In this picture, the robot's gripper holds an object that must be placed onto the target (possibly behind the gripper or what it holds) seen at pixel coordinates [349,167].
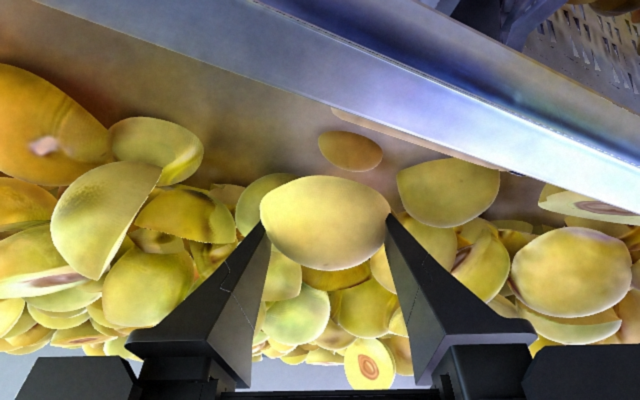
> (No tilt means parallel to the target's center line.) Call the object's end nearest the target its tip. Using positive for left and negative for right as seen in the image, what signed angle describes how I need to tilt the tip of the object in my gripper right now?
-8°
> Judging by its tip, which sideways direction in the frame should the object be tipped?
Right
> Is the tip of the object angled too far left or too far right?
Too far left
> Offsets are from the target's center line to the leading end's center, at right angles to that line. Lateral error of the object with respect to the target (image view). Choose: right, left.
Left
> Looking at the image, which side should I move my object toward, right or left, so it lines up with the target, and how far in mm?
Right, 10 mm
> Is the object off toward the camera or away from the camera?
toward the camera
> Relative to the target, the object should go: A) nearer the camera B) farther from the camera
B
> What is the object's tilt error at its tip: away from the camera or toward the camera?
The tip is off by 13° away from the camera.
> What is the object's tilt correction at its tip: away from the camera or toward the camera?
The tip needs 13° toward the camera.
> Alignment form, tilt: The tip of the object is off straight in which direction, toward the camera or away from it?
The tip is off straight by 13° away from the camera.
